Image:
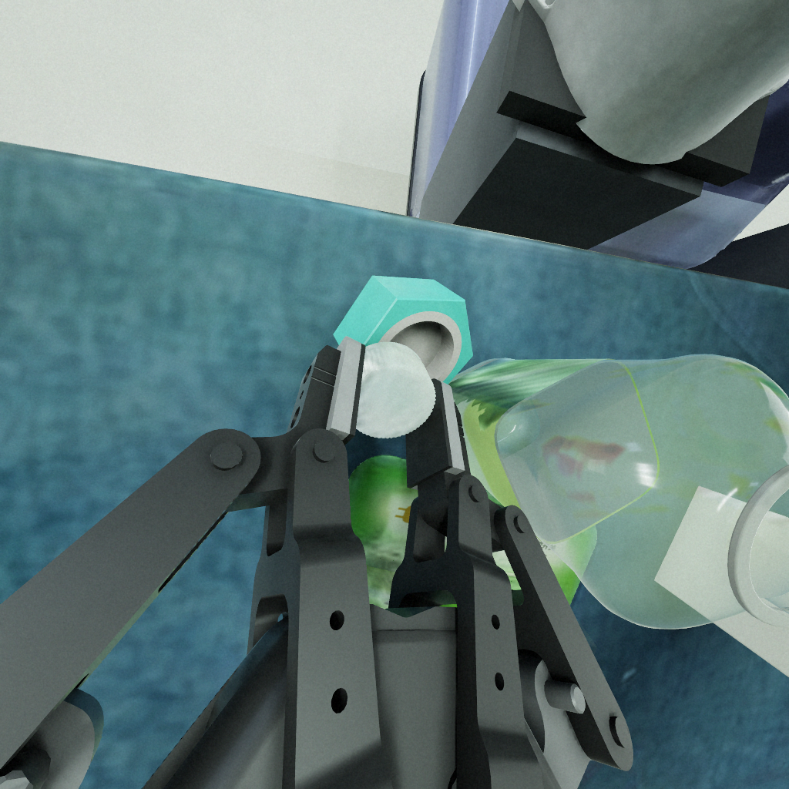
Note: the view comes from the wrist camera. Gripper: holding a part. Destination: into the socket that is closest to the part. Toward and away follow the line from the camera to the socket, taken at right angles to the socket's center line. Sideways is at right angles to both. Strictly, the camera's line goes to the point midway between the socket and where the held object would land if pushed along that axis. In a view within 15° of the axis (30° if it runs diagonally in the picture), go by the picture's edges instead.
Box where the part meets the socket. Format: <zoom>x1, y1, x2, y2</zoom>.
<zoom>290, 250, 550, 510</zoom>
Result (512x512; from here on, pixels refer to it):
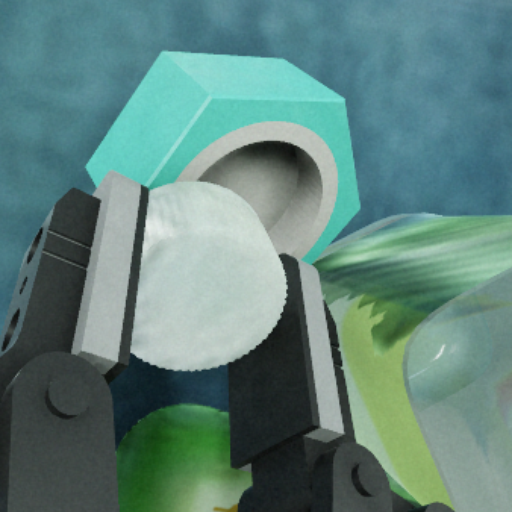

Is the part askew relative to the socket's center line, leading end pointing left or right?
Right

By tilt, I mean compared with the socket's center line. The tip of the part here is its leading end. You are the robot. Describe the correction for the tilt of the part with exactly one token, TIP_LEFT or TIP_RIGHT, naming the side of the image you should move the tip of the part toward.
TIP_LEFT

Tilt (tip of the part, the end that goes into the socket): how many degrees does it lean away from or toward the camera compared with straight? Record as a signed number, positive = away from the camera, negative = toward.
11°
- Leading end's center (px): (186, 254)
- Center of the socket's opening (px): (252, 216)
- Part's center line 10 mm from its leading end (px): (193, 283)
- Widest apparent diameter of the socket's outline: 164 px
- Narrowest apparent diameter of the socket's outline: 119 px
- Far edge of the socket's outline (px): (282, 261)
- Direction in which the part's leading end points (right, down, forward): [-0.17, -0.58, 0.80]
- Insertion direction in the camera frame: [-0.39, -0.60, 0.70]
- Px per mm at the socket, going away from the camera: 3.4
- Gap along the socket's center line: 5.0 mm
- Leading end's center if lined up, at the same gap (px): (263, 229)
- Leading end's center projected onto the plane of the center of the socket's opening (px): (177, 240)
